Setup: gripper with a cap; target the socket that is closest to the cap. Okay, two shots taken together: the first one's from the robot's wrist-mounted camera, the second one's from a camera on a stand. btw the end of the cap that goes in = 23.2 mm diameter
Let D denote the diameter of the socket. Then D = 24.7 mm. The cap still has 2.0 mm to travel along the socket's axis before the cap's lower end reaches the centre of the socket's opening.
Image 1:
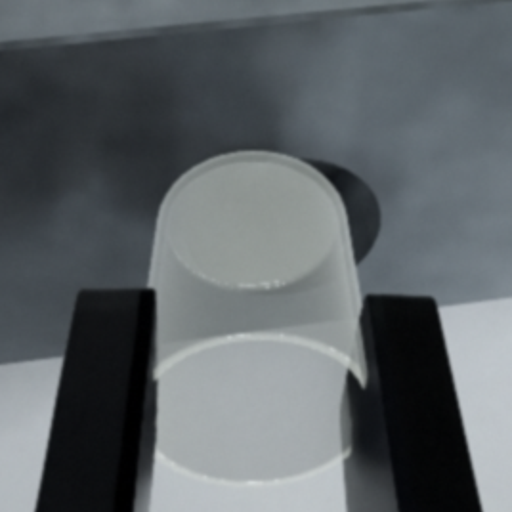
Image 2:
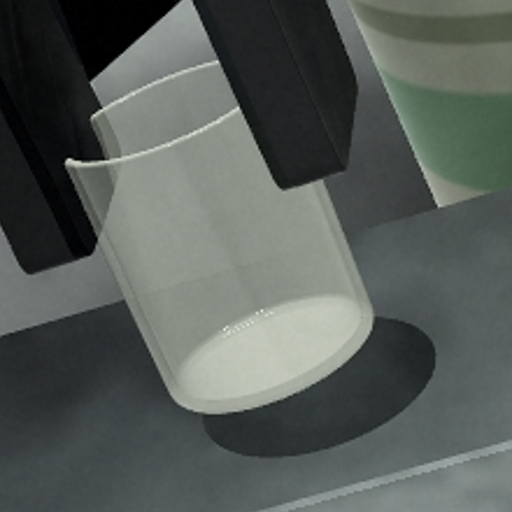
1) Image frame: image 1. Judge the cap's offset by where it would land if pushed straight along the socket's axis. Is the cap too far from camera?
No
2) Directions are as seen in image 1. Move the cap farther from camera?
Yes
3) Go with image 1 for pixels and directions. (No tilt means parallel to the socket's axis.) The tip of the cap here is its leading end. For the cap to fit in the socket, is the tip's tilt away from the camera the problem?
Yes
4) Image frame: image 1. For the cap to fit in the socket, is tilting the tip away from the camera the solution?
No
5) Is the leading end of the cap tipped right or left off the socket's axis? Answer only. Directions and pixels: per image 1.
Right
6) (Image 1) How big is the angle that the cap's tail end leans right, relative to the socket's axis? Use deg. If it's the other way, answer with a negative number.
-4
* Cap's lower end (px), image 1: [253, 223]
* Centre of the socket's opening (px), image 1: [284, 231]
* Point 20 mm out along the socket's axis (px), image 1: [305, 361]
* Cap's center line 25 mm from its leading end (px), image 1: [256, 385]
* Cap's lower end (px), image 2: [274, 357]
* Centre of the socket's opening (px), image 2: [318, 384]
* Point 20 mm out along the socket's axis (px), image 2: [259, 216]
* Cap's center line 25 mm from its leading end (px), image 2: [182, 144]
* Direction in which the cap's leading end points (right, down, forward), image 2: [0.36, 0.87, 0.34]
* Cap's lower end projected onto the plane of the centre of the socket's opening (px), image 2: [280, 373]
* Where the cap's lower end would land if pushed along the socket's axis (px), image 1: [251, 211]
